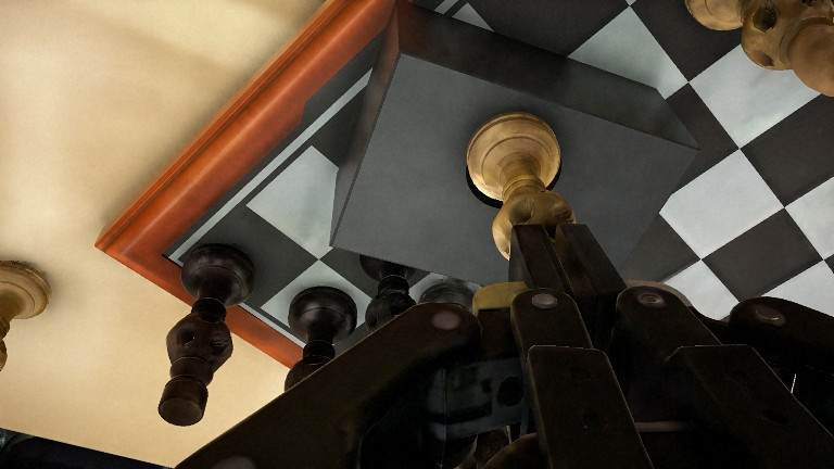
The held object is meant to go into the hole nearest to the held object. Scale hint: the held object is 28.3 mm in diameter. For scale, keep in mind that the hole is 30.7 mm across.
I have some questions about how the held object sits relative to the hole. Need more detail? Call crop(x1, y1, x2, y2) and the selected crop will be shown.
crop(390, 30, 630, 270)
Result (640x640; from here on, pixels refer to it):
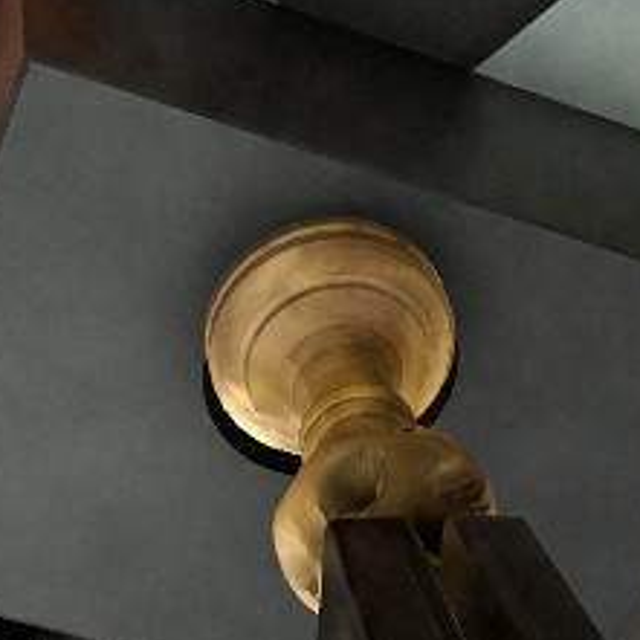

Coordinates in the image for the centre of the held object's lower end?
[324, 324]

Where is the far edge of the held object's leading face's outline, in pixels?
[352, 422]

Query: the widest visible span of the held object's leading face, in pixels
245 px

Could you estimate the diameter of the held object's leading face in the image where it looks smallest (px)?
210 px

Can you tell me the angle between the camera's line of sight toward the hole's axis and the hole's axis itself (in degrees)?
33°

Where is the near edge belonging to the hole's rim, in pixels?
[298, 262]

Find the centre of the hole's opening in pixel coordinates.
[330, 371]

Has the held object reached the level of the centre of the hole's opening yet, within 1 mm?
yes

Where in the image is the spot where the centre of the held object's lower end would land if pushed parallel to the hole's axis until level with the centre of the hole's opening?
[323, 321]

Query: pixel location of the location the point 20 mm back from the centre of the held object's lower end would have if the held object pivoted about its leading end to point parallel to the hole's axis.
[351, 416]

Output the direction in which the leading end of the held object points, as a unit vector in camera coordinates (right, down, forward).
[-0.03, -0.57, 0.82]

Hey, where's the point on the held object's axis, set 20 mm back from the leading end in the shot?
[350, 411]

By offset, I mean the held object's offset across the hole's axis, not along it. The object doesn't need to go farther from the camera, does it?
Yes, it does.

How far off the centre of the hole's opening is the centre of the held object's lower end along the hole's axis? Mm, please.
0.7 mm
